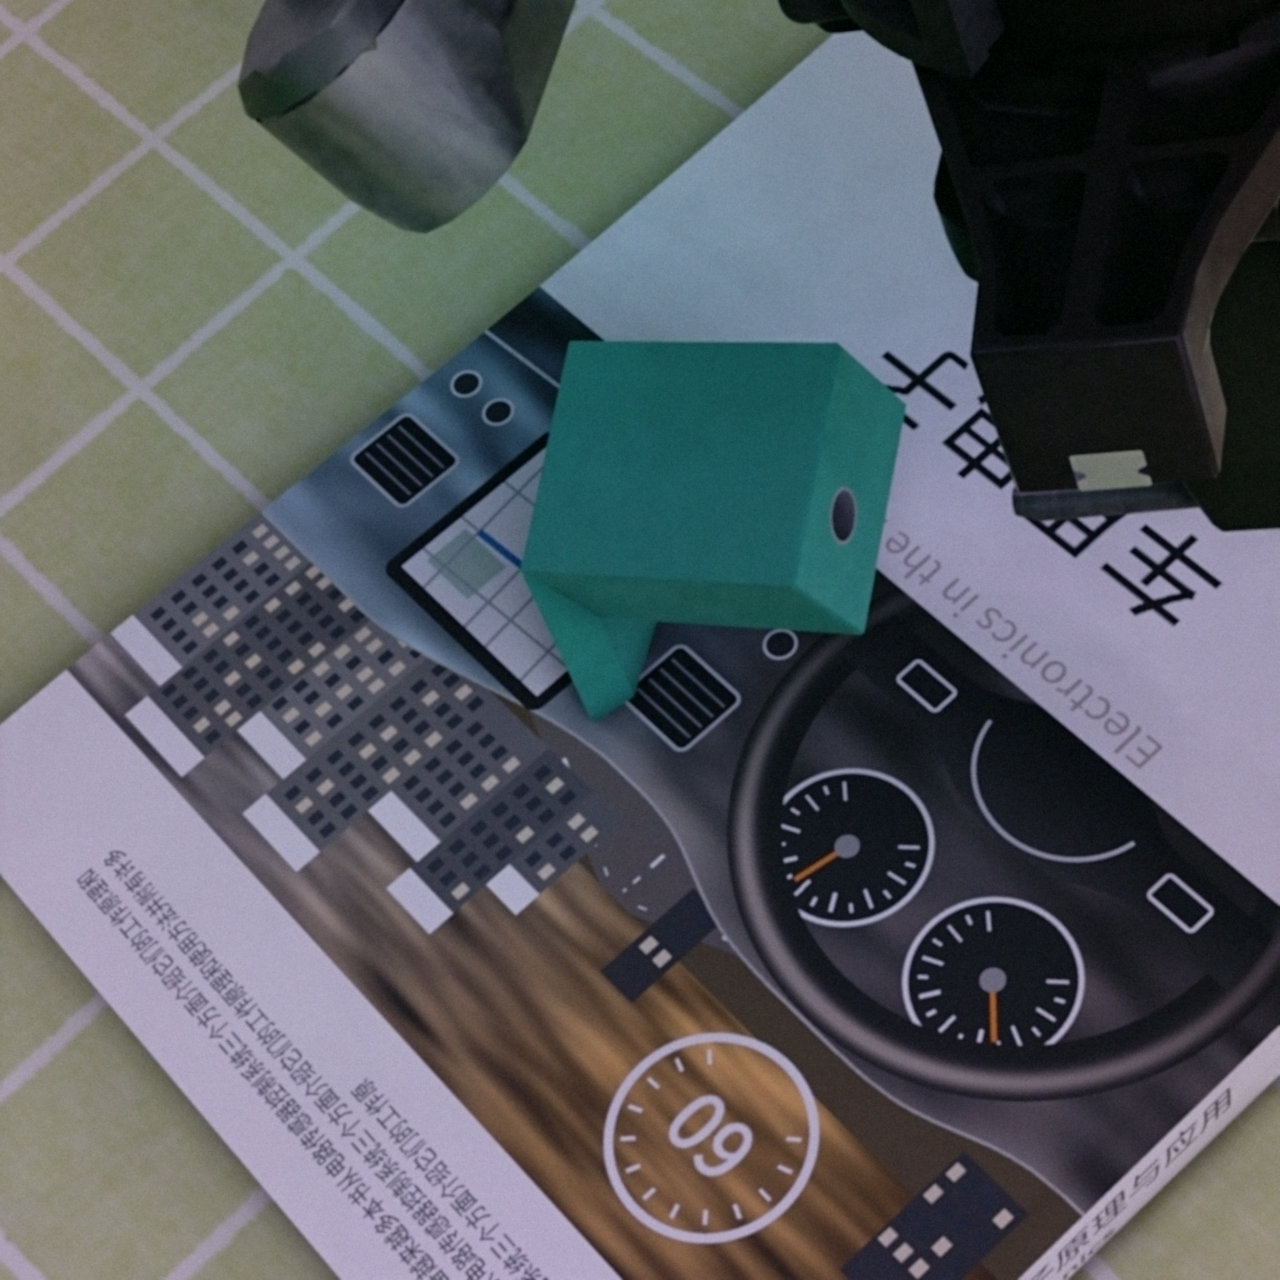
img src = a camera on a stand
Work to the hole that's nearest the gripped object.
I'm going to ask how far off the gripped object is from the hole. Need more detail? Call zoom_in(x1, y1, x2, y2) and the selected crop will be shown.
zoom_in(770, 260, 1270, 760)
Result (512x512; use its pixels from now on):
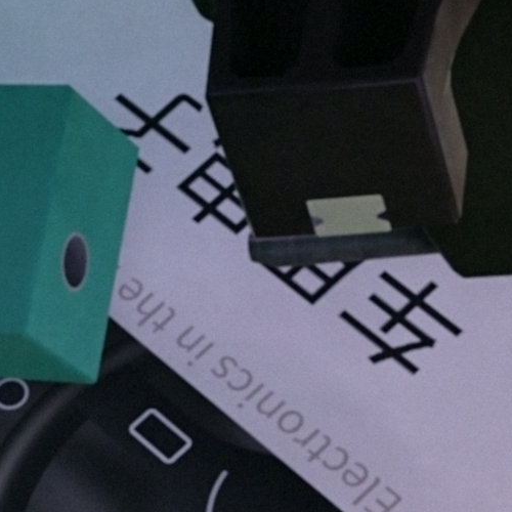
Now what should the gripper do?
Tilt the gripped object's tail end 7° down in the image and 8° towards the camera, pivoting on its leading end. Move the gripped object 2.9 mm down in the image. Then guide it straight in.
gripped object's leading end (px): (251, 247)
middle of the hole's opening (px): (75, 261)
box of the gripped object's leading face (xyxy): [246, 229, 256, 265]
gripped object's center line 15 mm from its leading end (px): (363, 237)
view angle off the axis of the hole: 63°
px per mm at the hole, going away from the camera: 3.3
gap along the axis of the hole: 25.9 mm
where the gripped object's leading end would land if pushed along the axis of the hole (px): (77, 240)
